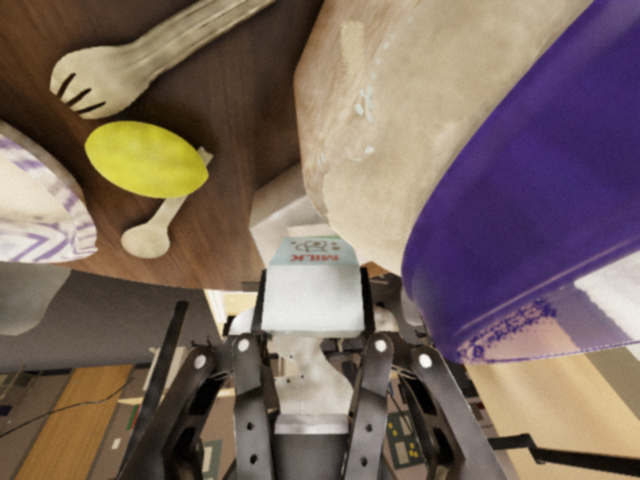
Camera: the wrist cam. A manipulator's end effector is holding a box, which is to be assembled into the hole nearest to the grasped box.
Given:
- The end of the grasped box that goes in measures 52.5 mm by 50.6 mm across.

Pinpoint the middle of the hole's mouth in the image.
(320, 246)
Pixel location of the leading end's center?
(317, 264)
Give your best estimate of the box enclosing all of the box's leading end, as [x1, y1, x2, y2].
[283, 234, 348, 290]
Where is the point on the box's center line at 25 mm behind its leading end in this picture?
(316, 279)
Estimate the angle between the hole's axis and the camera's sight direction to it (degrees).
51
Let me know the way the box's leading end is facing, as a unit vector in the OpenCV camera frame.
[0.03, -0.33, 0.94]
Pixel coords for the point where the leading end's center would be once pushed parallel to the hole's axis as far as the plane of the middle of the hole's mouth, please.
(315, 248)
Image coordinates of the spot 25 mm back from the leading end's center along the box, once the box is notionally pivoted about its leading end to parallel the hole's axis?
(320, 291)
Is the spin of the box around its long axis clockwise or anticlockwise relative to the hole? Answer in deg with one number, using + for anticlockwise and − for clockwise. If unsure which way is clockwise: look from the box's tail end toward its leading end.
-1
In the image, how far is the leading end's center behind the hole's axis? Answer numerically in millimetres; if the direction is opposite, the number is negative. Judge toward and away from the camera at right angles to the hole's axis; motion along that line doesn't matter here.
1.7
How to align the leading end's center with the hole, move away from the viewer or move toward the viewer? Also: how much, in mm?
1.7 mm toward
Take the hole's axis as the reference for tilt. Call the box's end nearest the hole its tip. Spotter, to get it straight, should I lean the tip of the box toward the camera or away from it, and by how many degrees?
Toward the camera, 31°
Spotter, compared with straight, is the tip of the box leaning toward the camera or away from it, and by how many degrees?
Away from the camera, 31°
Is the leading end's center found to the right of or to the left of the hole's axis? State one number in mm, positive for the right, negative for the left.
-4.2
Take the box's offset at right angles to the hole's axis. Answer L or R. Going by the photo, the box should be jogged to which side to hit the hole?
R
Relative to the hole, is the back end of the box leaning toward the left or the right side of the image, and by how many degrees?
Toward the left side, 5 degrees
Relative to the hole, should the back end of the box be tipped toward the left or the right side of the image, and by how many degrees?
Toward the right side, 5 degrees
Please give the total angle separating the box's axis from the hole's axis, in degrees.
31
